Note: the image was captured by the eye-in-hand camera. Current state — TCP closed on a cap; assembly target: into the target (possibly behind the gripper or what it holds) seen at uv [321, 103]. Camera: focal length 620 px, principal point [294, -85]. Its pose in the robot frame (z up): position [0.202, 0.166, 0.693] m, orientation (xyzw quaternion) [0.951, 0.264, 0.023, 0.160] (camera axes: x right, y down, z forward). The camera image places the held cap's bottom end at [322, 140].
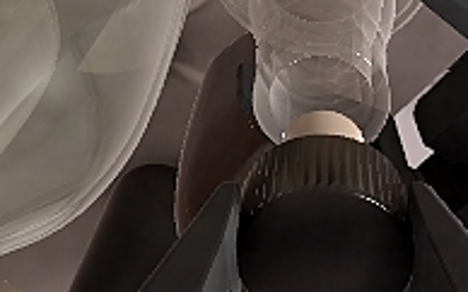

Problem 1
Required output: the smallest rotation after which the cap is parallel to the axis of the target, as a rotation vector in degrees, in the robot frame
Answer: [-1, -1, 0]
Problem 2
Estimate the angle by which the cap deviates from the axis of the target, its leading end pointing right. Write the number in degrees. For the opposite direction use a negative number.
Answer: 0
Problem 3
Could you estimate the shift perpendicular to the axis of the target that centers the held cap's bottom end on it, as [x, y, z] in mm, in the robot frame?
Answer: [0.8, -2.0, 0.0]
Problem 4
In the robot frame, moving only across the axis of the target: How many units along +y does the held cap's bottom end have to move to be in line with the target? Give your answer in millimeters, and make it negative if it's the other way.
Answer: -2
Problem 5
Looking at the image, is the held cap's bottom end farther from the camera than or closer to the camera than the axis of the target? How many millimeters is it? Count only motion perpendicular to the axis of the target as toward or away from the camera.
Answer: 2 mm closer
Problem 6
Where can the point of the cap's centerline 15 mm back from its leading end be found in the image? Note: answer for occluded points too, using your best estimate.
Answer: [323, 200]
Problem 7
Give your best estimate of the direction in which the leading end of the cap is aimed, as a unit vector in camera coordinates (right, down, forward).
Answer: [0.03, -0.33, 0.94]
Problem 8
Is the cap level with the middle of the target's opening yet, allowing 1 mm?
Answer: no
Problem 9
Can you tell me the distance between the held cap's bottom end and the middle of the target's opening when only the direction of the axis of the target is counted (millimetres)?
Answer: 15
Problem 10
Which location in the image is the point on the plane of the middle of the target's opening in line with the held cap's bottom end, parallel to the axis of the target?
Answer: [322, 95]
